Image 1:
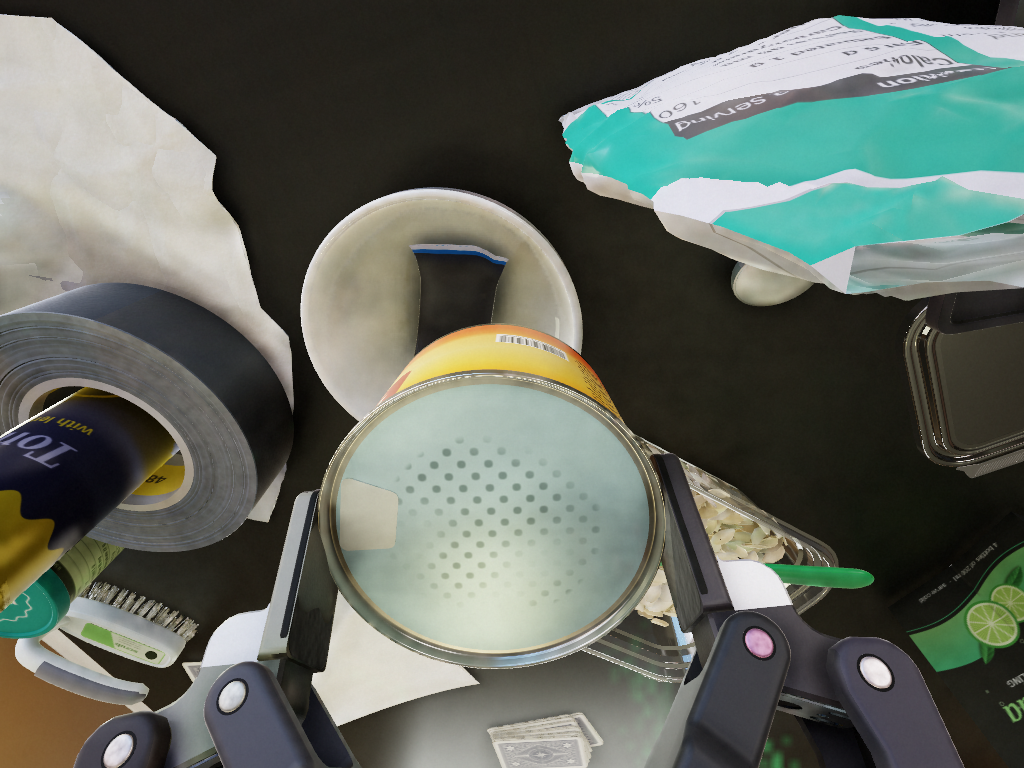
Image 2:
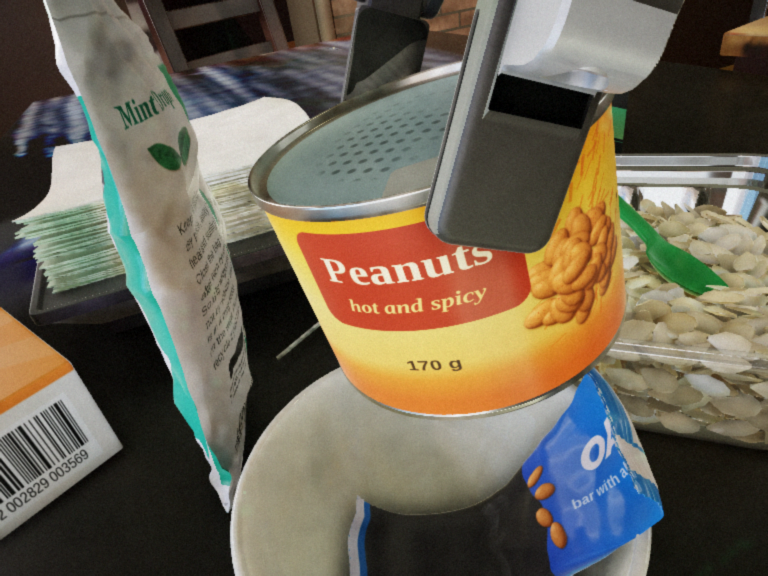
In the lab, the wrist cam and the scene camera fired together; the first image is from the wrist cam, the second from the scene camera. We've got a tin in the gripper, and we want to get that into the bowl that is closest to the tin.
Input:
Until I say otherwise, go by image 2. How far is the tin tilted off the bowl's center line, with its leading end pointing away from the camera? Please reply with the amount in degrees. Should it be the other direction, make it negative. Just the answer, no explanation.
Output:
+1
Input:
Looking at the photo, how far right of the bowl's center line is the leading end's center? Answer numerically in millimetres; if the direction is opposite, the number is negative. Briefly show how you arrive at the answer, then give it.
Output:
Leading end at (471, 308), bowl at (429, 471)
Gap along the axis ≈ 35.2 mm
Pushed straight in, it lands at (475, 393)
Its miss has a component of 53.0 px right
Scale that way ≈ 3.23 px/mm
Offset = 53.0 / 3.23 = 16.4 mm
=> +16.4
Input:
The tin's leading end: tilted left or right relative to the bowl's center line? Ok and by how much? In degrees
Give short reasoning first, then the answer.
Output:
Leading end at (471, 308)
50 mm back along its center line: (427, 151)
If it were straight, that would be at (462, 144)
The difference has a component of 35.6 px left
At about 4.12 px/mm, that's 35.6 / 4.12 = 8.6 mm
Its rear end leans asin(8.6 / 50) = 10° that way, so its leading end points right
=> 10° right
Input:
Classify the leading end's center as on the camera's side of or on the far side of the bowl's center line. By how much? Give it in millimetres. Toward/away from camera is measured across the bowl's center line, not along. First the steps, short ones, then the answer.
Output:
Image 2: leading end at (471, 308), bowl at (429, 471)
Image 1: leading end at (499, 435), bowl at (441, 341)
Let g be the gap along the axis, d the offset away from image 2's camera, and s the offset to the right in image 2
s ≈ 16.4 mm
In image 2 it looks 43.6 mm out along the axis: 0.6 g + 0.8 d - 0.07 s = 43.6
In image 1 it looks 32.4 mm across the axis (right is positive): 0.98 d + 0.21 s = 32.4
Solving: g = 35.2 mm, d = 29.5 mm
=> 29.5 mm to the far side
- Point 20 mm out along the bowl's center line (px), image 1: (432, 362)
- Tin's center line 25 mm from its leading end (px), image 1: (496, 469)
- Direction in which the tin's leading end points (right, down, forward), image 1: [0.00, -0.32, 0.95]
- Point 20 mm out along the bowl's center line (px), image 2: (422, 424)
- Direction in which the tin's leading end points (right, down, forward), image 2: [0.30, 0.79, 0.53]
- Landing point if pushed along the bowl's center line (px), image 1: (503, 389)
